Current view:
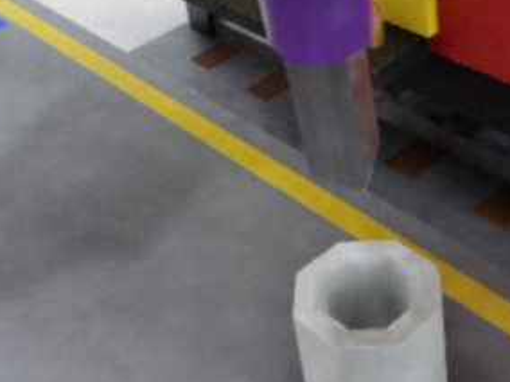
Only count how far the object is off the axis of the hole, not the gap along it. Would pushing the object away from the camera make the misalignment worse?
No
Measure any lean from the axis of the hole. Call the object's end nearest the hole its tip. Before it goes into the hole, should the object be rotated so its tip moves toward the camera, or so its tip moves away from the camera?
It should be rotated so its tip moves toward the camera.
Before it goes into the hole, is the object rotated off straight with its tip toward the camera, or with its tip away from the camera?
It's rotated with its tip away from the camera.
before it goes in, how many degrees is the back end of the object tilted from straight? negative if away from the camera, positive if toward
+6.5°
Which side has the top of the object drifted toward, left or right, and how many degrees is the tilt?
Left, 2.3°
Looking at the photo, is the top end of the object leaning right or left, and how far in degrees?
Left, 2.3°
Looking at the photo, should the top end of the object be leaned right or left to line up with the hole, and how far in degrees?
Right, 2.3°
